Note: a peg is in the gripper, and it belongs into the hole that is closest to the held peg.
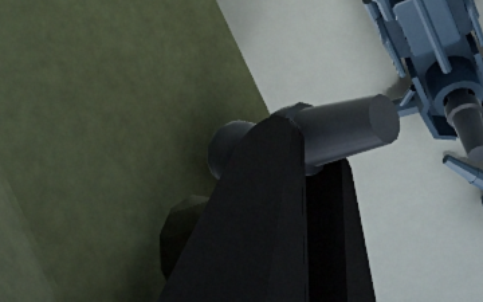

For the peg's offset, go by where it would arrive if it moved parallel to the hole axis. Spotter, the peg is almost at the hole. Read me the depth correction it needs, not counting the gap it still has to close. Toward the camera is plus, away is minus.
+3 mm
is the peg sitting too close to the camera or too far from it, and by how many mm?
too far from the camera, 3 mm
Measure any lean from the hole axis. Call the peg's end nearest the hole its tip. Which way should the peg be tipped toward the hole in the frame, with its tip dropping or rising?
dropping
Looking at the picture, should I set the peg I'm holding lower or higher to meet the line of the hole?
lower
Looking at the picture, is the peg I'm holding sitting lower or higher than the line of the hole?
higher
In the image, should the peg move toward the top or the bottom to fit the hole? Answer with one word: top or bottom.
bottom
